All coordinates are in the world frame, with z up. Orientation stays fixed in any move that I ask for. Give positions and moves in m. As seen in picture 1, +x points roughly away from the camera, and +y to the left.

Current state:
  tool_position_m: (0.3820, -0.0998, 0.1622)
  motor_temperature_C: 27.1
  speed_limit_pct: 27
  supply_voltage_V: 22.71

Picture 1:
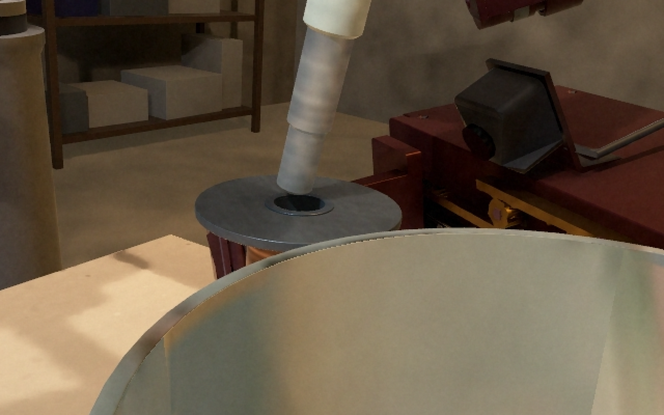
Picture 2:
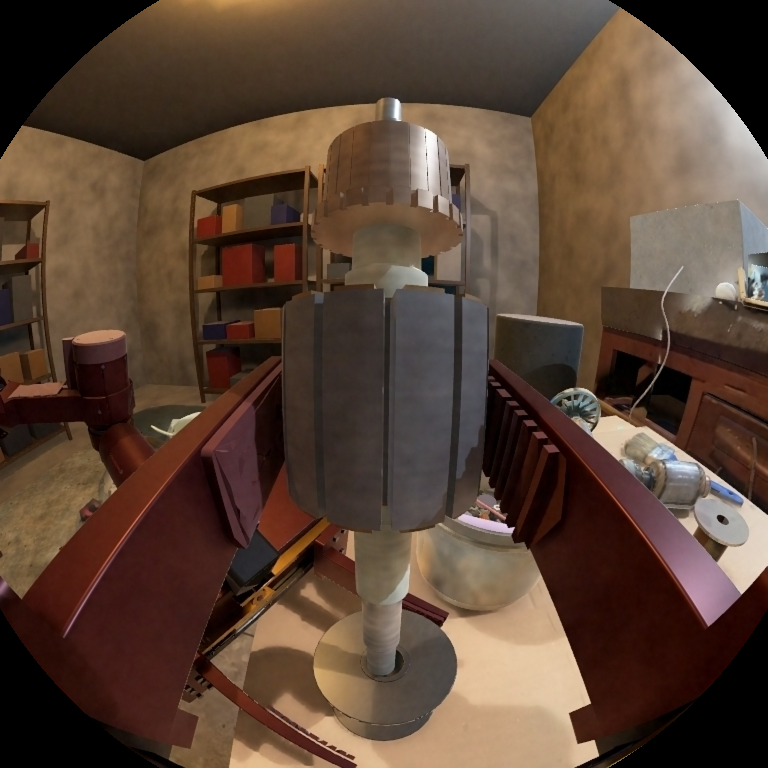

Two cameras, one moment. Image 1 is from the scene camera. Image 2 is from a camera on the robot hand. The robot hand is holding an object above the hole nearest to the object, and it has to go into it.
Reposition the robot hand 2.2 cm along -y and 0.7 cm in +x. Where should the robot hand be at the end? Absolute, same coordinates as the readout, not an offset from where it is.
(0.3890, -0.1218, 0.1622)

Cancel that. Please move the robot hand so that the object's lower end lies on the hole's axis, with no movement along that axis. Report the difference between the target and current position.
(-0.0036, -0.0014, 0.0000)
